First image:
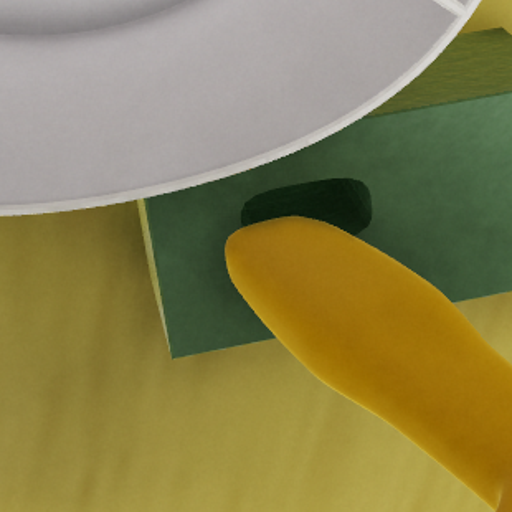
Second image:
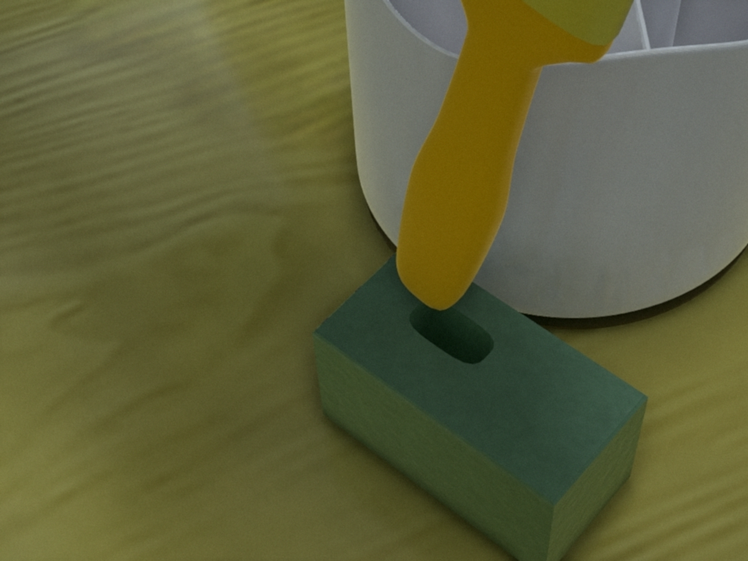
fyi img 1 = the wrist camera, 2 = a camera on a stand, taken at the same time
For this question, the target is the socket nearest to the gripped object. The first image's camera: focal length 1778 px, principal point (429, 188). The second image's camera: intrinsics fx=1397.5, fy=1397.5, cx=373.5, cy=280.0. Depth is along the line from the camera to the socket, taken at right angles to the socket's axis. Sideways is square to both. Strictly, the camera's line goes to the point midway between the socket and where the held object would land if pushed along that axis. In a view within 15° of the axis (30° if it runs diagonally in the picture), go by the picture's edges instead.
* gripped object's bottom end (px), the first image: (260, 235)
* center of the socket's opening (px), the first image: (307, 214)
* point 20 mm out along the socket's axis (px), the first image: (329, 256)
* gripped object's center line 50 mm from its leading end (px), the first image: (386, 339)
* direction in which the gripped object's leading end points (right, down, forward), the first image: [-0.43, -0.27, 0.86]
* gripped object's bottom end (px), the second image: (424, 293)
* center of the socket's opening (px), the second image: (451, 331)
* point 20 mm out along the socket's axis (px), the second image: (451, 283)
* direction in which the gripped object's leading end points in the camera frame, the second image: [-0.12, 0.47, 0.87]
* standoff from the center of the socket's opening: 7.3 mm
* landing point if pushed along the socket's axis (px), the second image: (424, 310)
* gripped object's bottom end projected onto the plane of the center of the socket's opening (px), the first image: (254, 221)
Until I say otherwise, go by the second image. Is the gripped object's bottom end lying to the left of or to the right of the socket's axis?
left
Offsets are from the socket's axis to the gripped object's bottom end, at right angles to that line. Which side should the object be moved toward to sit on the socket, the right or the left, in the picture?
right
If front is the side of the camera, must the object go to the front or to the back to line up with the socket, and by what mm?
To the front, 6.2 mm.
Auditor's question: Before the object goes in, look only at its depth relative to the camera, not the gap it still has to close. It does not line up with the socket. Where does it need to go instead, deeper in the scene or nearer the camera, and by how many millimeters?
Nearer the camera, 6.2 mm
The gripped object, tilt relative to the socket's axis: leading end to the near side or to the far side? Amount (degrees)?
far side, 7°
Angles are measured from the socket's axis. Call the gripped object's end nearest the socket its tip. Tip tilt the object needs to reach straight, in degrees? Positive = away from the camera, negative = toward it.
-7°
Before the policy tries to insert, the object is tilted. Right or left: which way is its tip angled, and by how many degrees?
Left, 9 degrees
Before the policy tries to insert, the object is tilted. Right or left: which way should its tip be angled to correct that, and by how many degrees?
Right, 9 degrees
